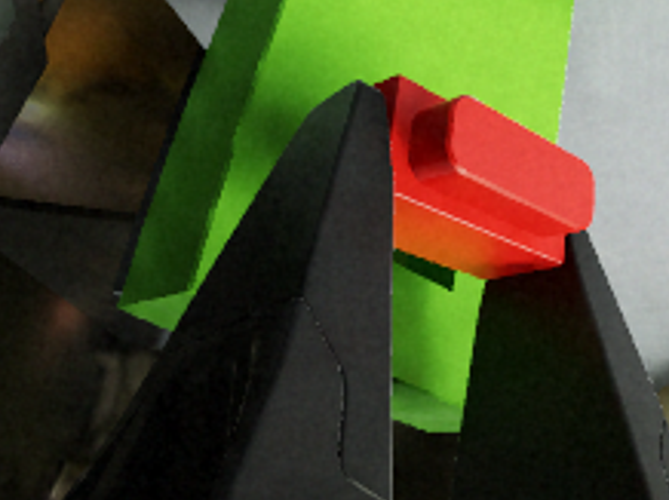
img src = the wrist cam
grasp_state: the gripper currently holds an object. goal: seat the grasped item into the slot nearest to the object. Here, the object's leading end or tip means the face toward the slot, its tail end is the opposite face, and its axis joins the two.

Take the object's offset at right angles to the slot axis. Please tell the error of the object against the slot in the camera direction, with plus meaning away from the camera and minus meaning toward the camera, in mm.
-9 mm
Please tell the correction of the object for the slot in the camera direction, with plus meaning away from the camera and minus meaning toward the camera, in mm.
+9 mm
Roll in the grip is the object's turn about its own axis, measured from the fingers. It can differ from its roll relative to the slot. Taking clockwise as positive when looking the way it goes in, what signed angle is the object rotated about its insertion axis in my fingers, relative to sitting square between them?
-3°
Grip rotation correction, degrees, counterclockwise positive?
-3°
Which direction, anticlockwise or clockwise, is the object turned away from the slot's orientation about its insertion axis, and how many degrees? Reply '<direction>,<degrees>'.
anticlockwise,7
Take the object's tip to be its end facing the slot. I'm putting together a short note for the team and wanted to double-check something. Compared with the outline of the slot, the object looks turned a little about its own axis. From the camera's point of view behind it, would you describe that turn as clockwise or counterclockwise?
Counterclockwise
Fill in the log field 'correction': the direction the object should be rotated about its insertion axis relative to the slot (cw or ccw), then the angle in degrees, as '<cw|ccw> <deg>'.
cw 7
